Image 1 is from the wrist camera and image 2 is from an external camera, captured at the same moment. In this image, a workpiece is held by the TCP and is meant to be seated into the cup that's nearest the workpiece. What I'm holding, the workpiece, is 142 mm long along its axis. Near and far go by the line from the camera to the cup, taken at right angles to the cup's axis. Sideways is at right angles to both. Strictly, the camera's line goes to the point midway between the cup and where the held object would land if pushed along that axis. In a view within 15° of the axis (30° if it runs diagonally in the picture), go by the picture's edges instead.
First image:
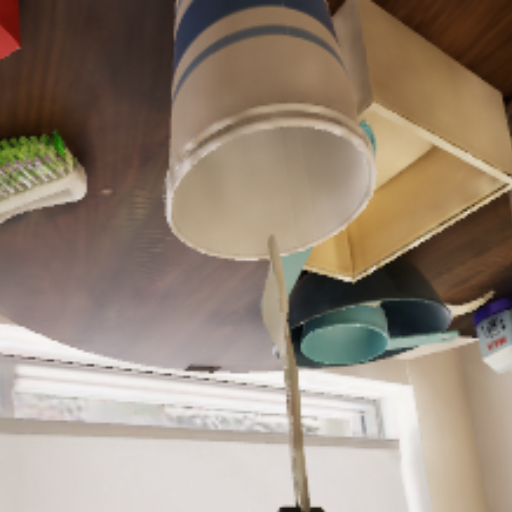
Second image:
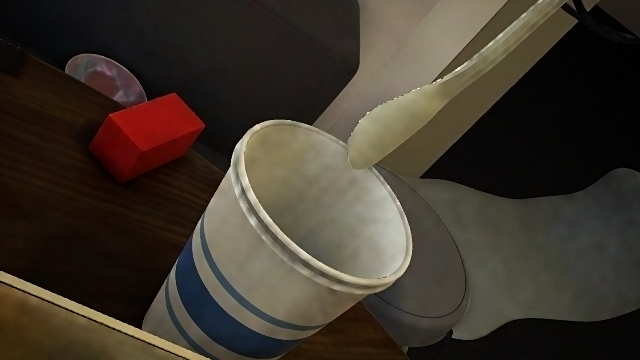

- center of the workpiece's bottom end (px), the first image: [273, 251]
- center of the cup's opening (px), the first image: [267, 203]
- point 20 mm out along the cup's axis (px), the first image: [272, 247]
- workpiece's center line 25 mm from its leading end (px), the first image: [279, 293]
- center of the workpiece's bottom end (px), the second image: [352, 167]
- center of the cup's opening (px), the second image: [330, 196]
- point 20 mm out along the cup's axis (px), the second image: [358, 165]
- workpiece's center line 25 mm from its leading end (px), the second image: [400, 128]
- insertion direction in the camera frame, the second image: [-0.57, 0.63, 0.53]
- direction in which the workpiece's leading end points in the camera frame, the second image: [-0.76, 0.62, 0.20]
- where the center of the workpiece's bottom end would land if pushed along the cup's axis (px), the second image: [324, 197]
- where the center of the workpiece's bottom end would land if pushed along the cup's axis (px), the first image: [268, 209]
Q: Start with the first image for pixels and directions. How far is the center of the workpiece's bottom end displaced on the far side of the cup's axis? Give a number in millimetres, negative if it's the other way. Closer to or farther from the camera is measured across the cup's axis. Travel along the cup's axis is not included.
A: 3.9
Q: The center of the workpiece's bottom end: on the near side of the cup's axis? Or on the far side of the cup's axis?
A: far side
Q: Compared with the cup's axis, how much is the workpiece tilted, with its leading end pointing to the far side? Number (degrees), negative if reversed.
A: 22
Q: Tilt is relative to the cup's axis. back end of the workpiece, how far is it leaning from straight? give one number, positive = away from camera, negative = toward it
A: -22°
